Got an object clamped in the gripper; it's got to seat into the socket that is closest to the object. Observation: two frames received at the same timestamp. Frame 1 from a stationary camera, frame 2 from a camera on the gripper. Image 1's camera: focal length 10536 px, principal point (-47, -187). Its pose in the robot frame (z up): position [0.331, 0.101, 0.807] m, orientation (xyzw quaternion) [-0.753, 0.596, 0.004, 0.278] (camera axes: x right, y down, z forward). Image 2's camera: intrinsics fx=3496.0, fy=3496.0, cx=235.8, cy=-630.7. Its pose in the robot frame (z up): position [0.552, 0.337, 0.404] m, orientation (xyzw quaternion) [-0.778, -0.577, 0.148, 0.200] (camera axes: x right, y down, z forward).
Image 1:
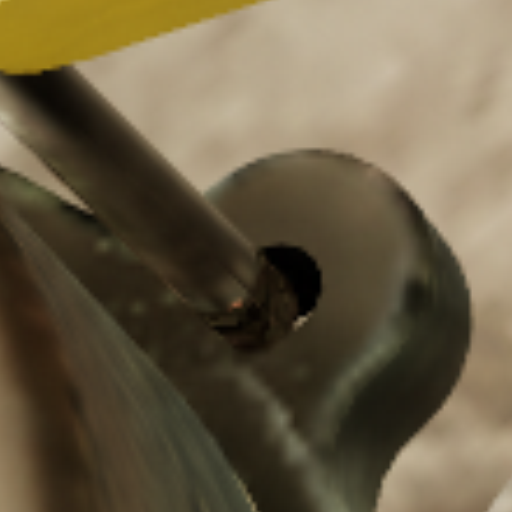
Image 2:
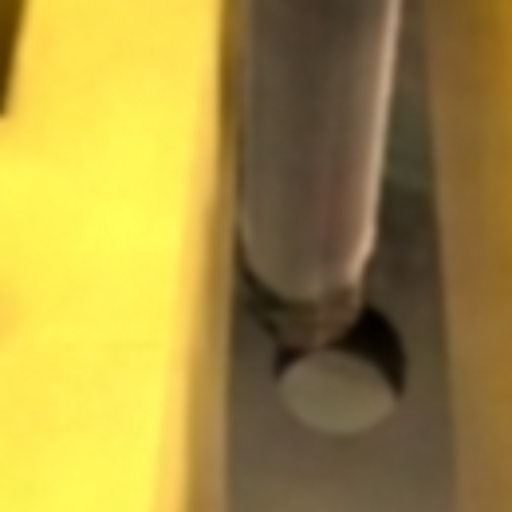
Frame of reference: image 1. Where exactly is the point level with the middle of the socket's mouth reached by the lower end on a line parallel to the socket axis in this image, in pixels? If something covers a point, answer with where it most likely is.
(276, 333)
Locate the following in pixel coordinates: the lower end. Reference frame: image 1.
(259, 314)
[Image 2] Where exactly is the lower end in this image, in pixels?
(303, 291)
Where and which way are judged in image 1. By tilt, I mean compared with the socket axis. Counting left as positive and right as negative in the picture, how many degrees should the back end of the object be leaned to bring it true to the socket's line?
-2°
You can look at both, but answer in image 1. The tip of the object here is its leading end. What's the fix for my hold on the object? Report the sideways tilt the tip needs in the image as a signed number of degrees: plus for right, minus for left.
-2°
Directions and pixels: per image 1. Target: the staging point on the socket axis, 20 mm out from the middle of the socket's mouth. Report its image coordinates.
(170, 162)
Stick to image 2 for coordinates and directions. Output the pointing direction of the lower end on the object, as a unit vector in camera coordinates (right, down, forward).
[0.00, 0.52, 0.85]
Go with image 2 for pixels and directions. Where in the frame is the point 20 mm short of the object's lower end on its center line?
(313, 138)
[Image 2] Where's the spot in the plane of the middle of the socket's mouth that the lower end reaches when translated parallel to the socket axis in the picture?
(302, 309)
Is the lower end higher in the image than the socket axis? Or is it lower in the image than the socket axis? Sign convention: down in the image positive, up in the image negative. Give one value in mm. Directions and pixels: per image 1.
3
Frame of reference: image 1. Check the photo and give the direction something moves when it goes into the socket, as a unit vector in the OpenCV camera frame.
[0.34, 0.41, 0.84]
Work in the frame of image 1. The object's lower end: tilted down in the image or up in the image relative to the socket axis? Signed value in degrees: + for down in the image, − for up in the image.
-2
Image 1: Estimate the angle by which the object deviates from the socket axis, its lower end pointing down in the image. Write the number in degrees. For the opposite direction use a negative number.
-2
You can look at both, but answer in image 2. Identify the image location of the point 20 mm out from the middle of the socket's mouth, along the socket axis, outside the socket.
(353, 245)
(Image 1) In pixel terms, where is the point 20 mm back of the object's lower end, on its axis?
(144, 199)
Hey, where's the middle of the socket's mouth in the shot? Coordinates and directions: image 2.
(339, 364)
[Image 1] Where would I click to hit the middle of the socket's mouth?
(276, 289)
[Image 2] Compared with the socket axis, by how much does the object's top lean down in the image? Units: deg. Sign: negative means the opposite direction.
-3
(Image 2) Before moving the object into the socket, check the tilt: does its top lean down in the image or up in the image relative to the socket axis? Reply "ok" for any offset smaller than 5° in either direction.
ok
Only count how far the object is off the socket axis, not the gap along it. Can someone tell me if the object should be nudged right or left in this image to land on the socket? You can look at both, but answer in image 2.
It should be nudged right.
